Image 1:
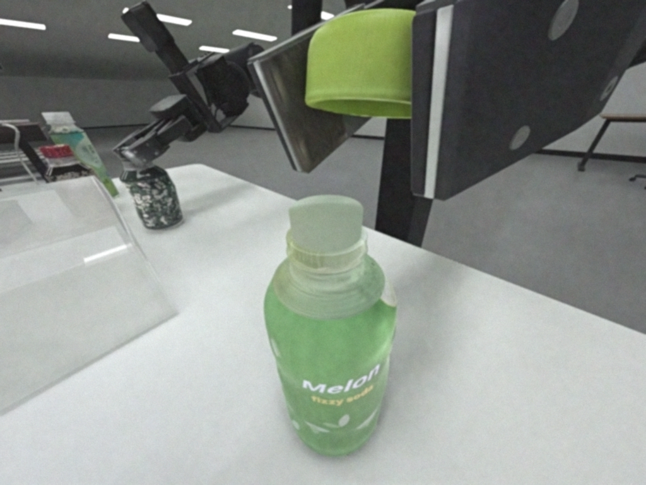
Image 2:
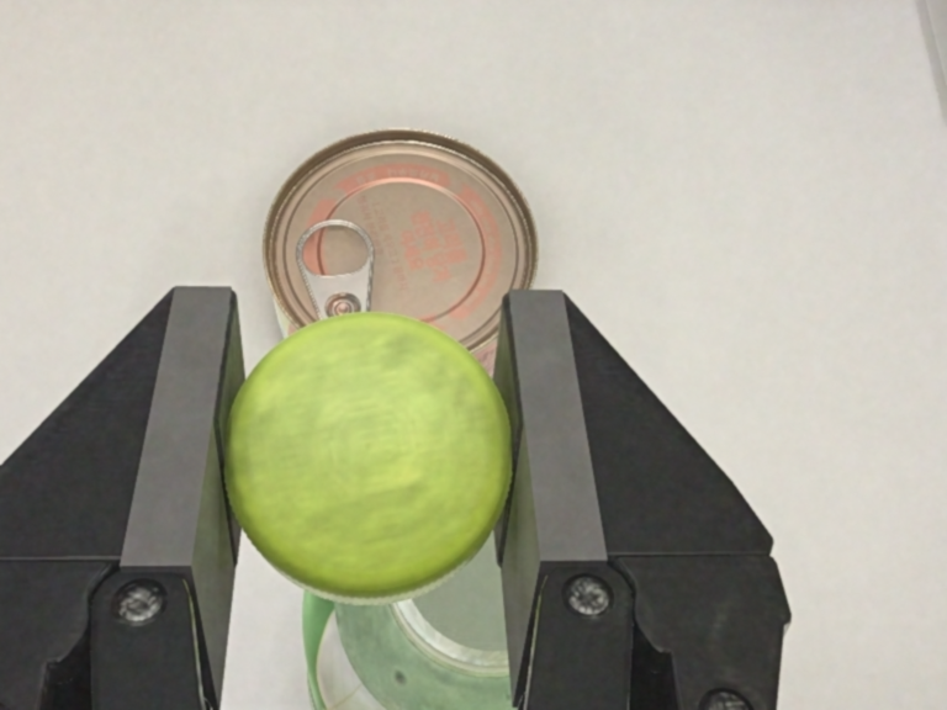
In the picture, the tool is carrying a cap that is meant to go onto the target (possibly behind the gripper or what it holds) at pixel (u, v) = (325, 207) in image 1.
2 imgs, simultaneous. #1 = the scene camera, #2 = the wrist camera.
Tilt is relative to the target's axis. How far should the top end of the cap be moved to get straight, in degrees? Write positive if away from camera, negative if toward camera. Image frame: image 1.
-7°
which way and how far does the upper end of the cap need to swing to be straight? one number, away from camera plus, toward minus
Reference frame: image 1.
-7°
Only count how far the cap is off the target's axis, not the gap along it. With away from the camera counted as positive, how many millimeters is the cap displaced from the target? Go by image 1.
-12 mm
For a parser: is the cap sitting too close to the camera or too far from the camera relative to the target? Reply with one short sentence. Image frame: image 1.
It is too close to the camera.
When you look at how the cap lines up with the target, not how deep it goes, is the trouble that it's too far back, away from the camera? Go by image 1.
No
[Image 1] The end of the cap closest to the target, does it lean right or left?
It leans left.
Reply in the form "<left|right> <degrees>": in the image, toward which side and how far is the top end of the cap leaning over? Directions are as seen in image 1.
right 6
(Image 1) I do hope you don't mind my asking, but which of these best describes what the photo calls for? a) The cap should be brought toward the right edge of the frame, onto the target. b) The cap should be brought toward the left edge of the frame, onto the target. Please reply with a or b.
b
